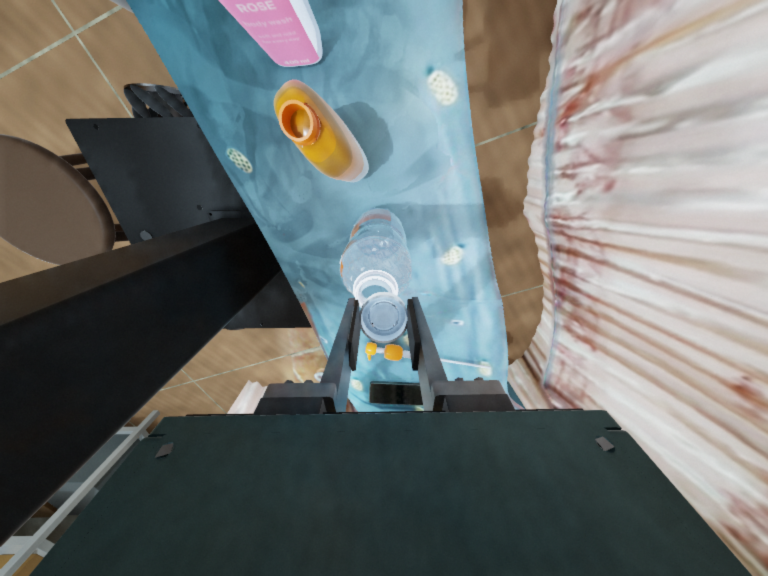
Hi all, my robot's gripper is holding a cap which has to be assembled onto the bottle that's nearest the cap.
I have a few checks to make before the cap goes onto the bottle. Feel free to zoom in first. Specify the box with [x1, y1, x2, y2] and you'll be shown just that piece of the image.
[320, 260, 430, 370]
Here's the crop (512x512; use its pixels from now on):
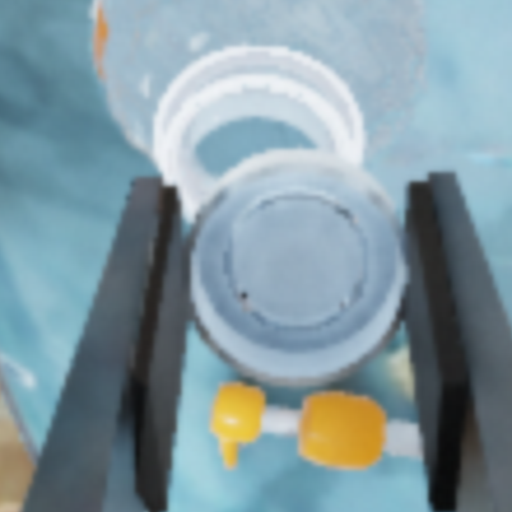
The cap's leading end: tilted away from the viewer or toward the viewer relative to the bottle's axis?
away
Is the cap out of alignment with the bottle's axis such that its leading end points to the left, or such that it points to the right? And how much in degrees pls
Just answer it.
1° right
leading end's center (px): [297, 253]
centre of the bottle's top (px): [256, 181]
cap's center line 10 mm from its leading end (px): [297, 272]
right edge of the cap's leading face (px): [405, 256]
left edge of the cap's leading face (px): [188, 250]
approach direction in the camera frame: [-0.01, -0.46, 0.89]
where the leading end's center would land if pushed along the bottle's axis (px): [296, 179]
